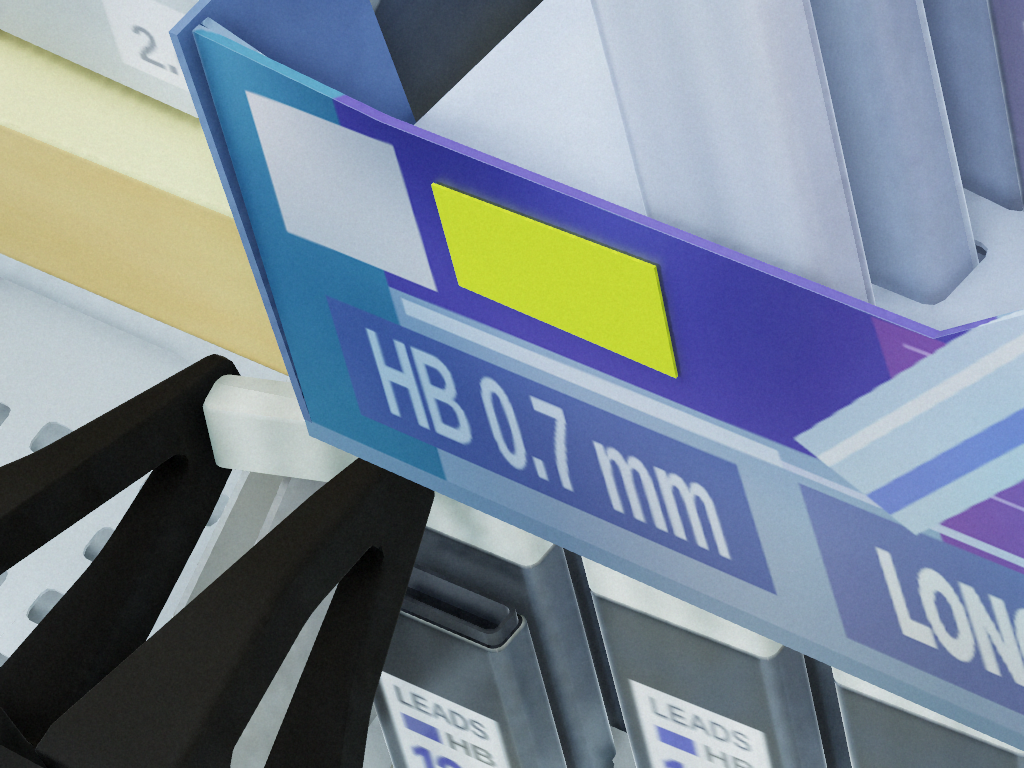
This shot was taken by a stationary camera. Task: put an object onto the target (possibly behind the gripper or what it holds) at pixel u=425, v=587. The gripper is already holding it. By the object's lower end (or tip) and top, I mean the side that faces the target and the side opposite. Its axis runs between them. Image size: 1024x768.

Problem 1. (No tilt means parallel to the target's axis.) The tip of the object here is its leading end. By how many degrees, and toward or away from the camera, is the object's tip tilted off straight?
2 degrees, toward the camera.
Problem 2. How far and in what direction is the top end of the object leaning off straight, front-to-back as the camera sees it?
2° away from the camera
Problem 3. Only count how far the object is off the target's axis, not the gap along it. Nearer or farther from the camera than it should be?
farther
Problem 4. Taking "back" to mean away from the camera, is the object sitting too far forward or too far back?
too far back
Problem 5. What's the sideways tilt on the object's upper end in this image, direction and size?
Right, 4°
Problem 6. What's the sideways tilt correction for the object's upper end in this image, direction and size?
Left, 4°
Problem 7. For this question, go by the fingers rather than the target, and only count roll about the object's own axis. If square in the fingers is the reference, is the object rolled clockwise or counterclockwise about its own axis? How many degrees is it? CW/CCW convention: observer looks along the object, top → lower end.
20° counterclockwise
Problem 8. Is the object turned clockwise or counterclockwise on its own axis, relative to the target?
Counterclockwise
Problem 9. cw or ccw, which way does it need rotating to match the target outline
cw
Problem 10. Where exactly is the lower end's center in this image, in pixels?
(322, 463)
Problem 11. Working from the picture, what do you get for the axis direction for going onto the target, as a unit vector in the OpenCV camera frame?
[0.18, 0.71, 0.68]
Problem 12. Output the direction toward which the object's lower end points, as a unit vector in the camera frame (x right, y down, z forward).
[0.12, 0.75, 0.65]
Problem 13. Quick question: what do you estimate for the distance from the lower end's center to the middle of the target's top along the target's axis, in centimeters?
1.94
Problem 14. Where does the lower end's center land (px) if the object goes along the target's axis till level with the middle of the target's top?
(350, 553)
